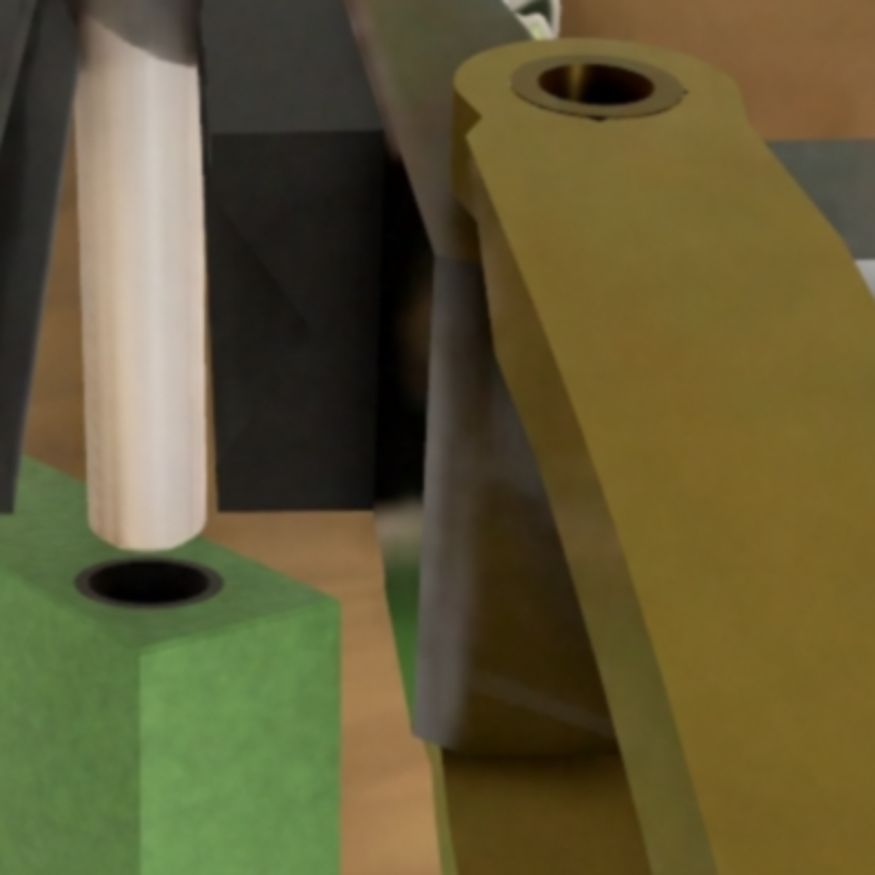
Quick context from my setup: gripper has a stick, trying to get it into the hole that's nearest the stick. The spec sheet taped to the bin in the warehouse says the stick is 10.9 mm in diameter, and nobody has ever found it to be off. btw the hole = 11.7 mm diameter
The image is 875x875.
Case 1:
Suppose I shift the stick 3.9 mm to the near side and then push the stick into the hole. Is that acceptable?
No. That move goes the wrong way. Tilt the stick's rear end 12° to the far side, pivoting on its leading end. Move the stick 3.9 mm to the far side. Then slide it straight in.

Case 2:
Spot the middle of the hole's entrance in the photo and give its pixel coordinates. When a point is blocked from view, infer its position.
[148, 581]

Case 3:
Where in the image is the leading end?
[147, 524]

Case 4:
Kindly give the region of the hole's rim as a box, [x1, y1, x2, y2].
[88, 561, 210, 603]

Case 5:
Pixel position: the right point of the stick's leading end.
[206, 523]

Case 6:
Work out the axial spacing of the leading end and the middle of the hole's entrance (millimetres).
6.8 mm

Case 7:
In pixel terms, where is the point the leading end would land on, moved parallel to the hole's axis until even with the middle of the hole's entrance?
[147, 596]

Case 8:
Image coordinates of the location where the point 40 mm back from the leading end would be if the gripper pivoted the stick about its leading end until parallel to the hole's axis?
[145, 97]
